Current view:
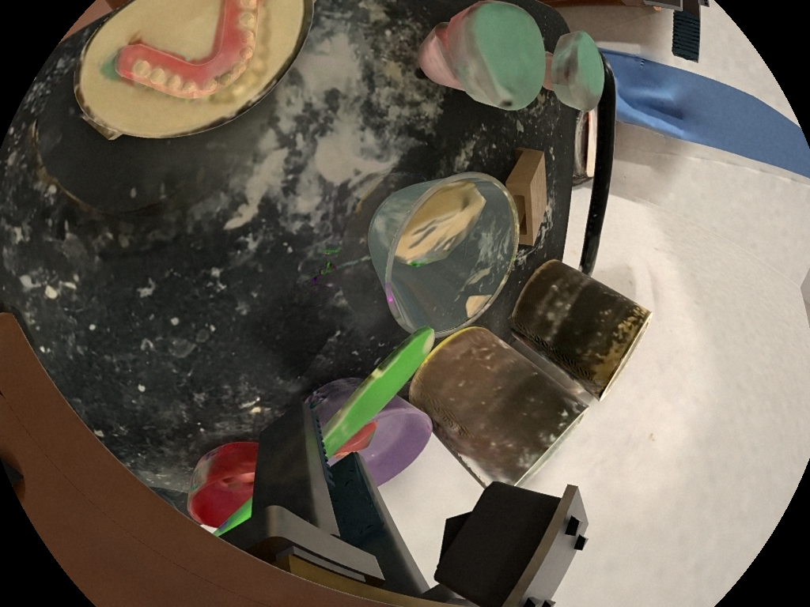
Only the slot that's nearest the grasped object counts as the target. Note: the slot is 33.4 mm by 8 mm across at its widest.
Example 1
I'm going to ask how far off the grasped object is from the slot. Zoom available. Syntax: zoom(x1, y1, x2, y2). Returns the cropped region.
zoom(210, 60, 630, 480)
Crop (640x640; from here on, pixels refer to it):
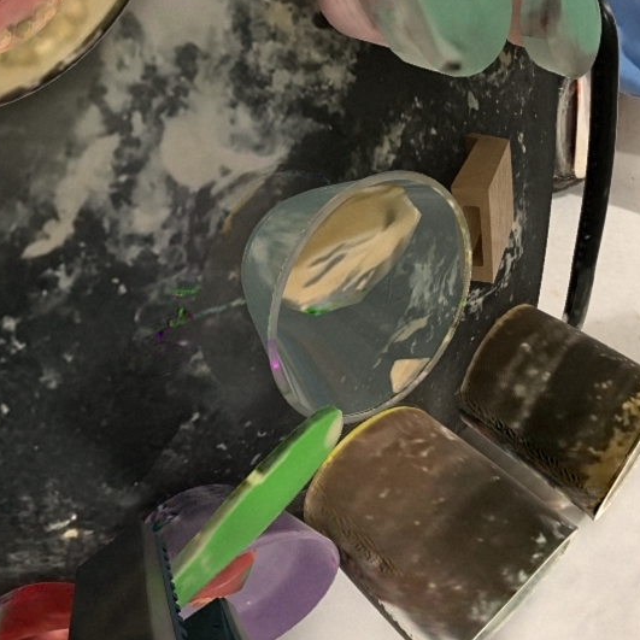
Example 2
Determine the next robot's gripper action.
Tilt the grasped object's back end 11 degrees right, pivoting on its leading end. Twist it 12 degrees counterclockwise, as seen from its back end. Shift the grasped object 13.3 mm right and 1.8 mm away from the camera. Then slide it straight in.
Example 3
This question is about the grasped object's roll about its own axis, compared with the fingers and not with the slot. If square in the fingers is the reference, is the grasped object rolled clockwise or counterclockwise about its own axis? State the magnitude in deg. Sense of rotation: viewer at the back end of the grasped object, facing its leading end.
Clockwise, 36 degrees
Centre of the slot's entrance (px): (473, 237)
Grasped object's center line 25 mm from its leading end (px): (286, 474)
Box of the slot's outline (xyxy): [462, 205, 483, 267]
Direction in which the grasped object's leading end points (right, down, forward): [0.65, -0.62, 0.44]
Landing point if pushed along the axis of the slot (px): (449, 221)
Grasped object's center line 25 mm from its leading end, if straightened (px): (299, 484)
